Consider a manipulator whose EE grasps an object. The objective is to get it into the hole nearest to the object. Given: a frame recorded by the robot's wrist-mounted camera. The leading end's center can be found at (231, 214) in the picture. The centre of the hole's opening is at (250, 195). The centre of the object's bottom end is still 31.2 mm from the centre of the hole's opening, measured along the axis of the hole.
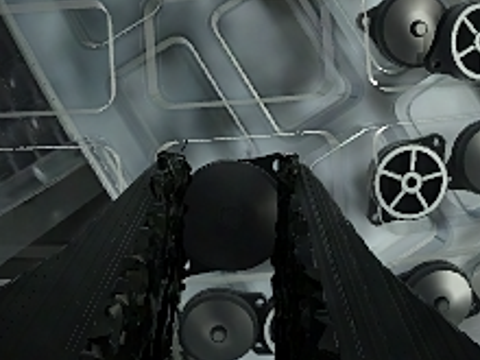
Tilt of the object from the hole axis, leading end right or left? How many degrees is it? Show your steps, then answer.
Leading end at (231, 214)
10 mm back along its center line: (231, 218)
If it were straight, that would be at (230, 227)
The difference has a component of 0.5 px right
At about 6.53 px/mm, that's 0.5 / 6.53 = 0.1 mm
Its back end leans asin(0.1 / 10) = 1° that way, so its leading end points left
Answer: left, 1°

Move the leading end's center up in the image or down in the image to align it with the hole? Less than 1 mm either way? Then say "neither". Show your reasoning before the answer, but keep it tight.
Leading end at (231, 214), hole at (250, 195)
Gap along the axis ≈ 31.2 mm
Pushed straight in, it lands at (232, 186)
Its miss has a component of 9.1 px up in the image
Scale that way ≈ 4.45 px/mm
Offset = 9.1 / 4.45 = 2.0 mm
Answer: down

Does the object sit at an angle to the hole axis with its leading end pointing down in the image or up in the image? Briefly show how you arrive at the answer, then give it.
Leading end at (231, 214)
10 mm back along its center line: (231, 218)
If it were straight, that would be at (230, 227)
The difference has a component of 9.2 px up in the image
At about 6.26 px/mm, that's 9.2 / 6.26 = 1.5 mm
Its back end leans asin(1.5 / 10) = 9° that way, so its leading end points down in the image
Answer: down

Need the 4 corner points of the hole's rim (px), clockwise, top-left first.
(150, 141), (340, 128), (348, 244), (160, 258)

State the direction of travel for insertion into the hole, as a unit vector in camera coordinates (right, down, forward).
[-0.03, 0.11, 0.99]

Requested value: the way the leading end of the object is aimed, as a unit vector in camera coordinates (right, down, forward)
[-0.04, 0.26, 0.97]

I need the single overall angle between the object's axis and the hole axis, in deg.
9°
